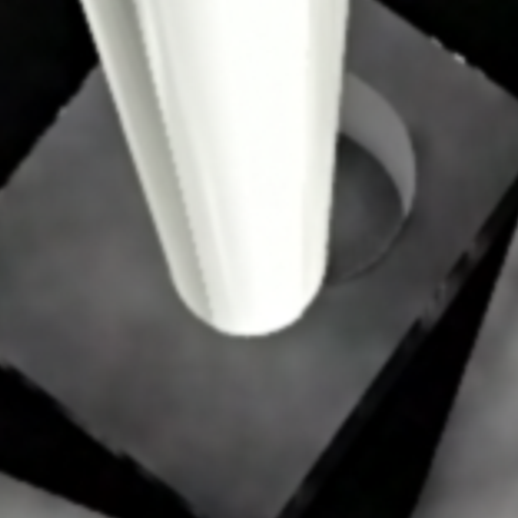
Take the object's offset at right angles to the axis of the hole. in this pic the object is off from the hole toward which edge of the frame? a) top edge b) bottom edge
b

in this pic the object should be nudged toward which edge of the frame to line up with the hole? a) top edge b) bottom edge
a

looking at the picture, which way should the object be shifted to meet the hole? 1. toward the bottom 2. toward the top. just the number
2

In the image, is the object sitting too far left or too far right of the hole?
Left

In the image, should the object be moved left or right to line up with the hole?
Right

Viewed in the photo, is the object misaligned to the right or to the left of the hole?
Left
